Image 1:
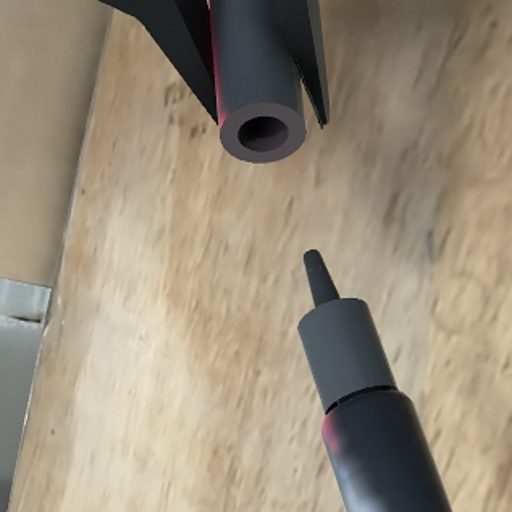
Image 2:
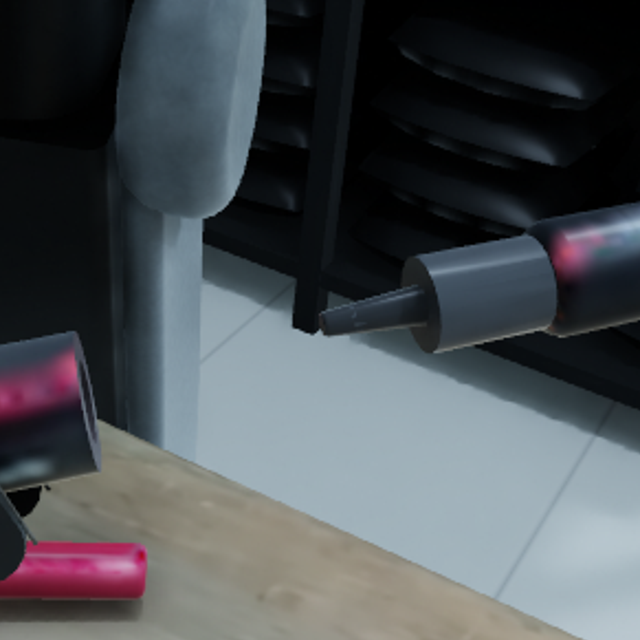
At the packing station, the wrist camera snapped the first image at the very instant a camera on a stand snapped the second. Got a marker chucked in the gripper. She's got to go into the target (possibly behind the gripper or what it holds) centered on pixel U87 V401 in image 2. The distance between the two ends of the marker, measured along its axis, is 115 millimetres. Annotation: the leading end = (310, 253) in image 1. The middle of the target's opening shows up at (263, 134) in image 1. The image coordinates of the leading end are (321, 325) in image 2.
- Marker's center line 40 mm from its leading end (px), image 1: (388, 480)
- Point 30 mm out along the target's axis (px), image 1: (277, 286)
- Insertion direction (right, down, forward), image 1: [-0.09, -0.95, 0.29]
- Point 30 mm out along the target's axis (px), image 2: (360, 347)
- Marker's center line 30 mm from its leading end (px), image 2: (552, 278)
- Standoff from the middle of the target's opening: 26.8 mm
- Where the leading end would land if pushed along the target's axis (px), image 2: (87, 371)
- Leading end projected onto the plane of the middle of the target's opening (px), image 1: (295, 116)

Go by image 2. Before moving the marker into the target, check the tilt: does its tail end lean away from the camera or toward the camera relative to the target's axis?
Away

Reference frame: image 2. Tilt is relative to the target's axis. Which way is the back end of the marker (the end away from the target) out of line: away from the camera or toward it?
Away from the camera

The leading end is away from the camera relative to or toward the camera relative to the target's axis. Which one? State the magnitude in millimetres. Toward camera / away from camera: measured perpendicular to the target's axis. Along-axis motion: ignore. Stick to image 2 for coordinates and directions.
Away, 6.1 mm

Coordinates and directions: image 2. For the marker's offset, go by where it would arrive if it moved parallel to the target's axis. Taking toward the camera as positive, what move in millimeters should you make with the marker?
6.1 mm
